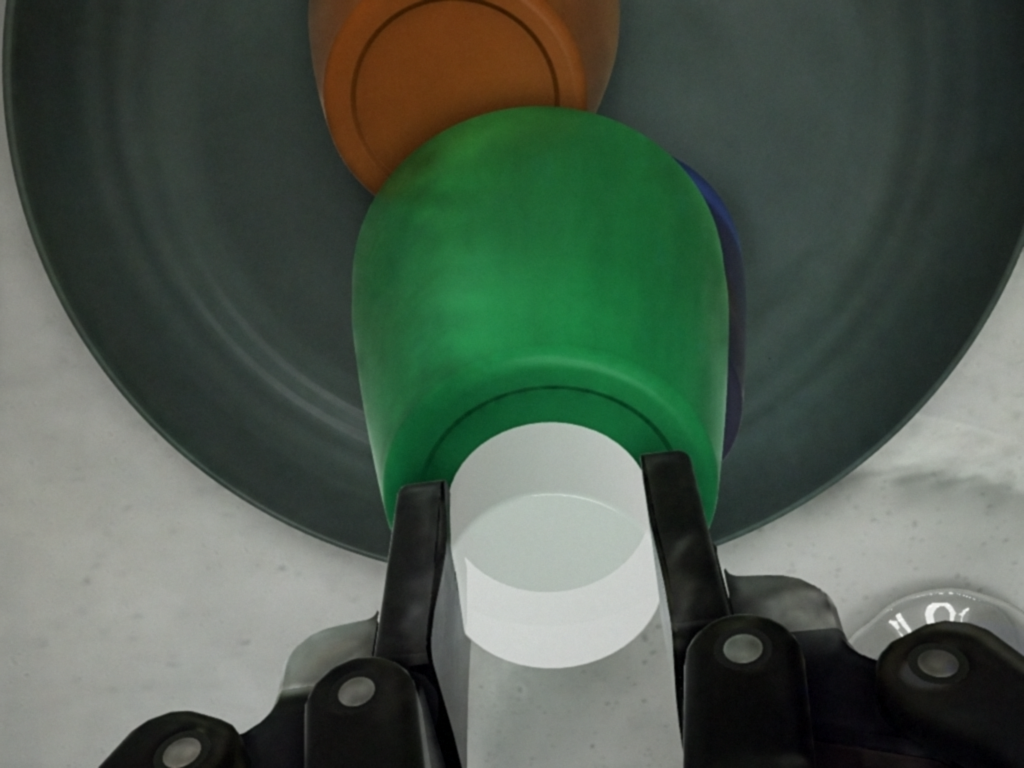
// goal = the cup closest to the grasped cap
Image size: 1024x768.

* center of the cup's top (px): [550, 498]
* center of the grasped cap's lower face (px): [548, 510]
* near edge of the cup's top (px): [541, 348]
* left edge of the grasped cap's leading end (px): [447, 516]
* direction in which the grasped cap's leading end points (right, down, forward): [-0.01, -0.47, 0.88]
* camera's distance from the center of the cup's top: 18.6 cm
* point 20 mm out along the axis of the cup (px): [555, 580]
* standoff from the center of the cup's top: 7.9 mm
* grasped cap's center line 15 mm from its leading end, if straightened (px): [552, 574]
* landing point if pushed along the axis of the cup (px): [547, 480]
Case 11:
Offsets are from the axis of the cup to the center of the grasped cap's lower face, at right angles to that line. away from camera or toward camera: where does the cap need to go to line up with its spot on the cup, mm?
away from camera, 3.4 mm
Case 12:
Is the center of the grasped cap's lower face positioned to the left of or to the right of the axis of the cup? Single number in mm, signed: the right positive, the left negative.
-0.4
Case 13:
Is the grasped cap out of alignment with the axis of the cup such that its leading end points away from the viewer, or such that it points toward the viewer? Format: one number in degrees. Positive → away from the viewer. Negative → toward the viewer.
1
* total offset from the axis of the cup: 3.4 mm
